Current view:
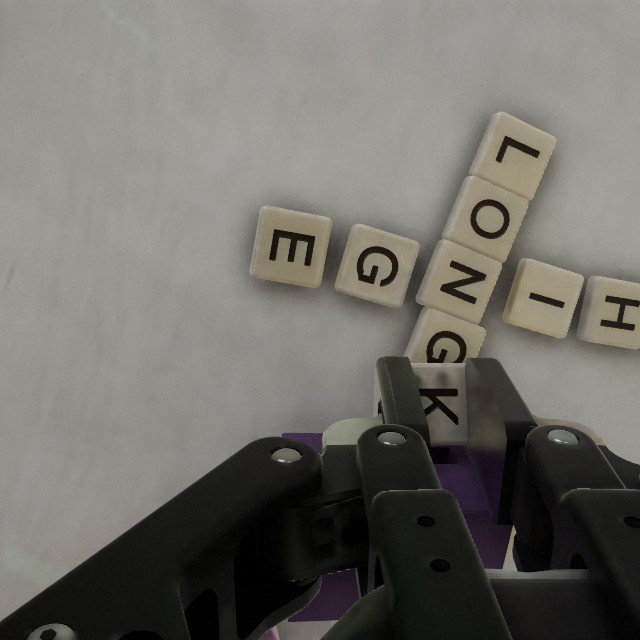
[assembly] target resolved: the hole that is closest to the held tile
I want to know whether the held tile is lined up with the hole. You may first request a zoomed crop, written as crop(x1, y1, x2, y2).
crop(290, 290, 560, 560)
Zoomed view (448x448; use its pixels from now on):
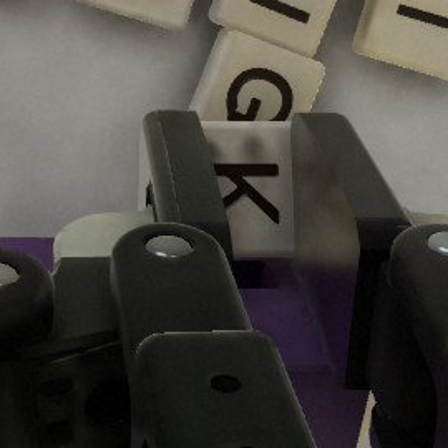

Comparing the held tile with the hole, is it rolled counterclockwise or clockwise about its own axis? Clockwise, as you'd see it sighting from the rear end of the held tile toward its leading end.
clockwise

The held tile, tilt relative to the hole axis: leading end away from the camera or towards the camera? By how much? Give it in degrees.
towards, 26°

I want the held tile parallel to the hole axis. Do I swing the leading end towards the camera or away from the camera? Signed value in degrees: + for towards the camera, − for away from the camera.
-26

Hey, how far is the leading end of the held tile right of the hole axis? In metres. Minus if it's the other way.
0.0046

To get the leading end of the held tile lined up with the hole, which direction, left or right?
left

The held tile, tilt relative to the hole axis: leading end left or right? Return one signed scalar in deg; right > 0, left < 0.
11

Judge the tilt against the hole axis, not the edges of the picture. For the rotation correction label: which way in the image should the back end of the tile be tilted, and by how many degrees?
Right, 11°

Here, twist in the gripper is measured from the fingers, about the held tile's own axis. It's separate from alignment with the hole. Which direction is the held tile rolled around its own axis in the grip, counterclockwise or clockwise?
clockwise

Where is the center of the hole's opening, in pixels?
[200, 274]

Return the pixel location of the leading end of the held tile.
[237, 257]

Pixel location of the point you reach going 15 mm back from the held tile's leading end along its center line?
[234, 151]

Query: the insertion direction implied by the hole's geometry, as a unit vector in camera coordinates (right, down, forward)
[-0.11, 0.94, 0.33]

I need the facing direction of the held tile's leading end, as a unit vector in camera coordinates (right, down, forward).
[0.00, 0.99, -0.15]

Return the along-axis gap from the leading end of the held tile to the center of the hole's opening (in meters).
0.0035 m

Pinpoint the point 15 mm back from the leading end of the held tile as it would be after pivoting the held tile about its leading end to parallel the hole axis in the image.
[255, 161]

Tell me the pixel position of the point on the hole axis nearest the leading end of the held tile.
[204, 252]

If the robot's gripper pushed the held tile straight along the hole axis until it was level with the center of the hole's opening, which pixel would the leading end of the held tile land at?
[233, 278]
